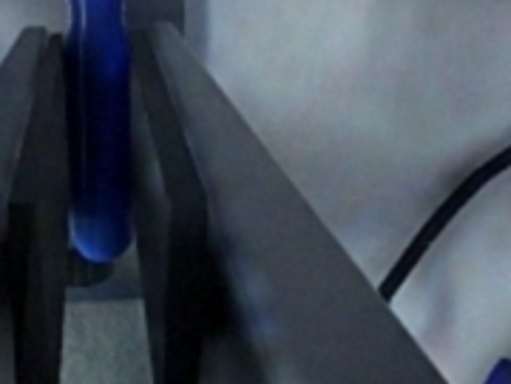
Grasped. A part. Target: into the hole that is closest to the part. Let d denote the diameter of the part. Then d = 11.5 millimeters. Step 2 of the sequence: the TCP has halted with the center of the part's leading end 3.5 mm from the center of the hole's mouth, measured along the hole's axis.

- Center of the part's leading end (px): (104, 248)
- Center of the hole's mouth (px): (80, 266)
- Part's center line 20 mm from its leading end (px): (101, 144)
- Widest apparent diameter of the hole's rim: 70 px
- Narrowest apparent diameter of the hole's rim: 39 px
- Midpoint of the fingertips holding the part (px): (99, 111)
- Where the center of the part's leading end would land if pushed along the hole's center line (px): (104, 265)
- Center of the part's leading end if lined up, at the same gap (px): (79, 249)

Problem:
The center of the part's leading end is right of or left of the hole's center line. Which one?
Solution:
Right

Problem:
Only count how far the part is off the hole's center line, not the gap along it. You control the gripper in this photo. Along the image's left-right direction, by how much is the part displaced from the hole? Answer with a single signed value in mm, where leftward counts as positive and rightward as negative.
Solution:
-4.4 mm
